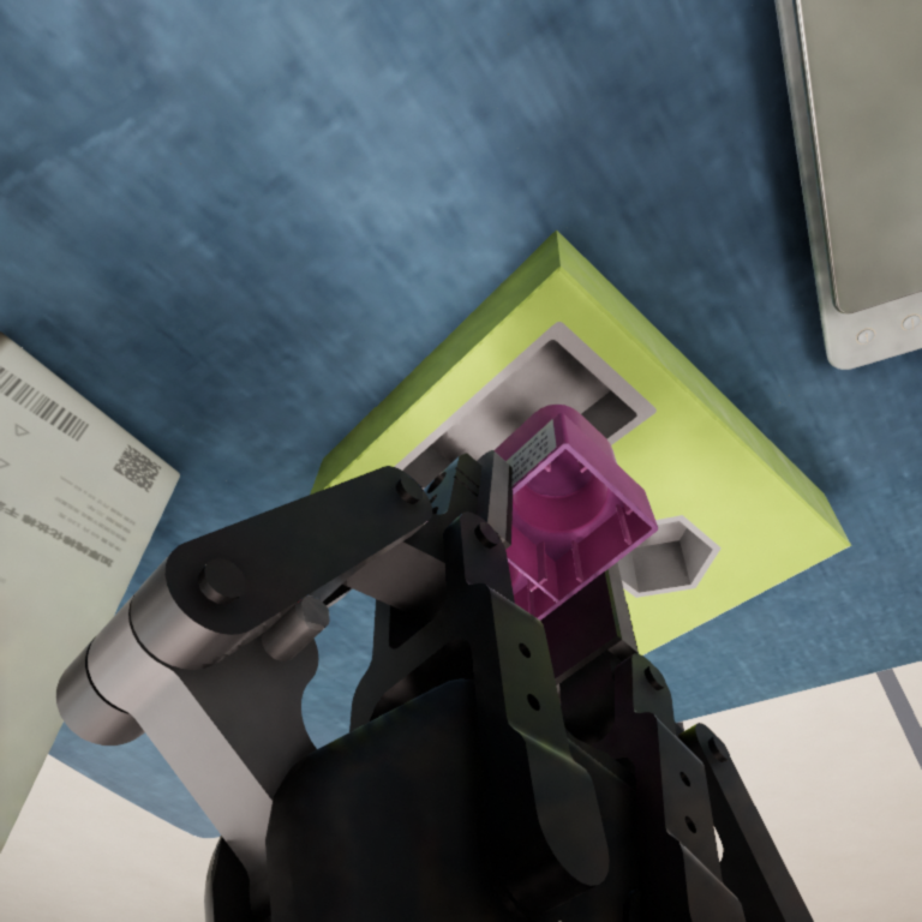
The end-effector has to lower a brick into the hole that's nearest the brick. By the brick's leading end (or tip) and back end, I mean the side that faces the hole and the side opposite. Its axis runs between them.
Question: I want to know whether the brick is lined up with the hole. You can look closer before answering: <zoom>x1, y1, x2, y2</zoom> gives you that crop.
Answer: <zoom>380, 240, 840, 700</zoom>
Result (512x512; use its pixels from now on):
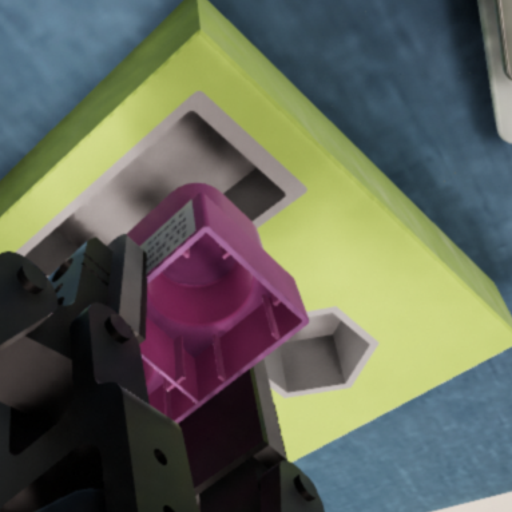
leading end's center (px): (150, 280)
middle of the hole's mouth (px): (149, 227)
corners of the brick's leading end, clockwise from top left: (35, 317), (196, 168), (273, 241), (110, 378)
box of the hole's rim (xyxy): [22, 108, 287, 323]
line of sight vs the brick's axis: 28 deg
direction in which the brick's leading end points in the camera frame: [0.07, -0.43, 0.90]
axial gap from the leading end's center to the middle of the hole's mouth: 0.0225 m
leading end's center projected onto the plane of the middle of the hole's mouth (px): (150, 228)
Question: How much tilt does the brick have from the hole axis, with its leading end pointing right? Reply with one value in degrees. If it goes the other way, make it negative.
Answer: 0
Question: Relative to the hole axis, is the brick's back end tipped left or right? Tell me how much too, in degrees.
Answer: 0 deg
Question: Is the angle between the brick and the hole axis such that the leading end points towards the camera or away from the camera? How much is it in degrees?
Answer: away, 12 deg
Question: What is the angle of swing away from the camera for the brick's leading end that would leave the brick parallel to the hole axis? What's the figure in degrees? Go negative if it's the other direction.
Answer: -12
